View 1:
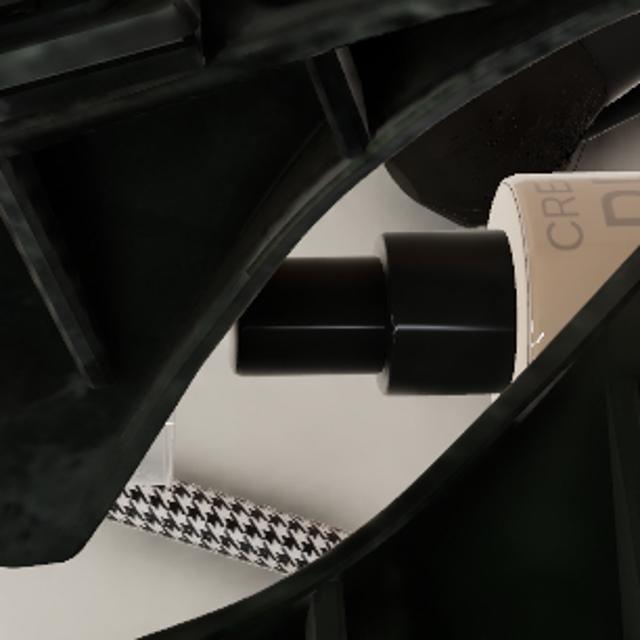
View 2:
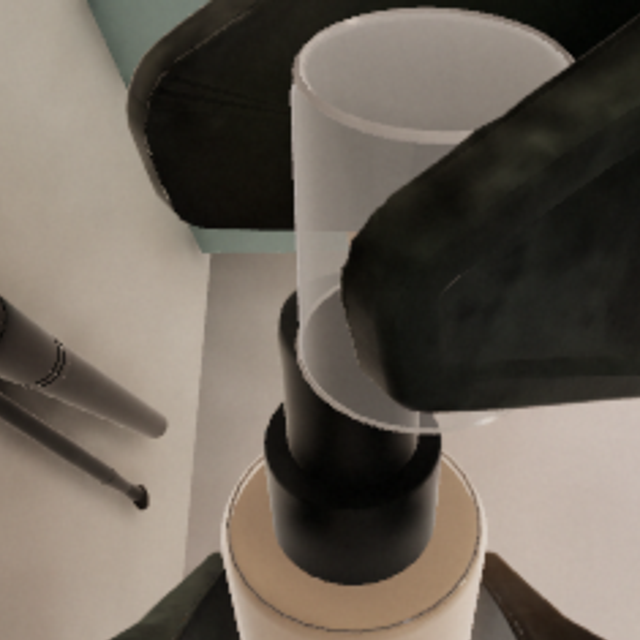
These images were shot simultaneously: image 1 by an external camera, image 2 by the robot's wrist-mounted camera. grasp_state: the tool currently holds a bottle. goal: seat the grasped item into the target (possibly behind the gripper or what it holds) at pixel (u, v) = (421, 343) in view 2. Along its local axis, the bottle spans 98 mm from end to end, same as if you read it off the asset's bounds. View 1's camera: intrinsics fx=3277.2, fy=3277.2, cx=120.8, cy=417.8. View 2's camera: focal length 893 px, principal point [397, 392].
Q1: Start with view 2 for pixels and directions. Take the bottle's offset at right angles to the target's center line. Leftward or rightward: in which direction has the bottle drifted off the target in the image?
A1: Leftward

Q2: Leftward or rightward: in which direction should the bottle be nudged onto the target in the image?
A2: Rightward

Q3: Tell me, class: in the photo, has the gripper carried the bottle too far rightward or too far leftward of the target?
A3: It has carried it too far leftward.

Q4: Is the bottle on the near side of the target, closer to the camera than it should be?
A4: No

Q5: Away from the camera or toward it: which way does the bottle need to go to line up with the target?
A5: toward

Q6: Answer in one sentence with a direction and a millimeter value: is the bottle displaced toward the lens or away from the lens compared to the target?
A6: It is displaced 14.2 mm away from the lens.

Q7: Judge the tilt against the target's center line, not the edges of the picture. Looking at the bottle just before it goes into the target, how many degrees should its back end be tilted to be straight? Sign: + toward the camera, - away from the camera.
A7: +2.1°
